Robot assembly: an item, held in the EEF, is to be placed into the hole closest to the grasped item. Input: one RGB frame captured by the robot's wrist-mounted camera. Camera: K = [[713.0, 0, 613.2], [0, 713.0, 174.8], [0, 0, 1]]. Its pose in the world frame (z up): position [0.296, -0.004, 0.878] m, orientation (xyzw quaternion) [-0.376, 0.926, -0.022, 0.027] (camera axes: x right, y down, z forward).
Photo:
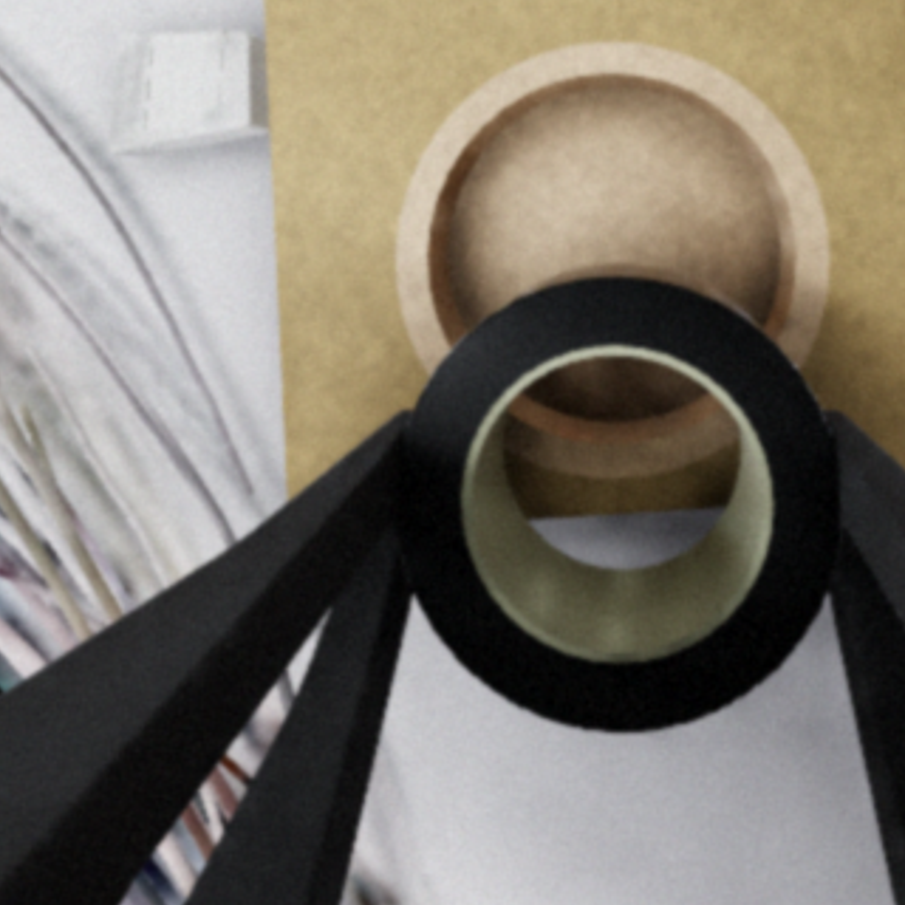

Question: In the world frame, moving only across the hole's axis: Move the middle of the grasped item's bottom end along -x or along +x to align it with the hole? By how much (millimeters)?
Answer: 21.9 mm +x

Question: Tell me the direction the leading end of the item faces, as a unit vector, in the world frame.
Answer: [0.01, -0.02, -1.00]

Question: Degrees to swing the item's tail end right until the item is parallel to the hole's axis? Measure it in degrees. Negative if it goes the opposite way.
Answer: 0

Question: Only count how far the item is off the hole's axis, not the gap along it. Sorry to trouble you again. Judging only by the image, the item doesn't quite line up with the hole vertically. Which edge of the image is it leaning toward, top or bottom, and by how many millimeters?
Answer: Bottom, 29.5 mm

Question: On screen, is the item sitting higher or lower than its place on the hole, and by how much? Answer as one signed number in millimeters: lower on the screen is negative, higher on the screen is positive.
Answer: -29.5 mm

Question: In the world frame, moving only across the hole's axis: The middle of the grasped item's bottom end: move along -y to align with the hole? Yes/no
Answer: yes

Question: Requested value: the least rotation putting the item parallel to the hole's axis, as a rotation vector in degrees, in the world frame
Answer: [1, 0, 0]

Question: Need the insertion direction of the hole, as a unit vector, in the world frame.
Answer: [0.00, 0.00, -1.00]

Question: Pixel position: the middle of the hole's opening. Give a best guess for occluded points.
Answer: (610, 256)

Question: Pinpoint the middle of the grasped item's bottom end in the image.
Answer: (621, 447)

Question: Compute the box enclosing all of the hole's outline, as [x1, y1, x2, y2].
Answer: [429, 74, 795, 442]

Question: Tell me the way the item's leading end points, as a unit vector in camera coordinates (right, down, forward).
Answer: [0.04, 0.04, 1.00]

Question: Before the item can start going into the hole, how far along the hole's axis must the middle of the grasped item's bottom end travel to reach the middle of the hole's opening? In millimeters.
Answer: Unclear from nearly end-on: about 0 to 11 mm. A side view would settle it.

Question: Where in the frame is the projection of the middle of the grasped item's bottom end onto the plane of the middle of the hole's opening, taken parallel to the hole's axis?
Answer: (621, 440)

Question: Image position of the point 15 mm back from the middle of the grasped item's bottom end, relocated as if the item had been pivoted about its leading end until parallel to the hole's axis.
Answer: (618, 482)
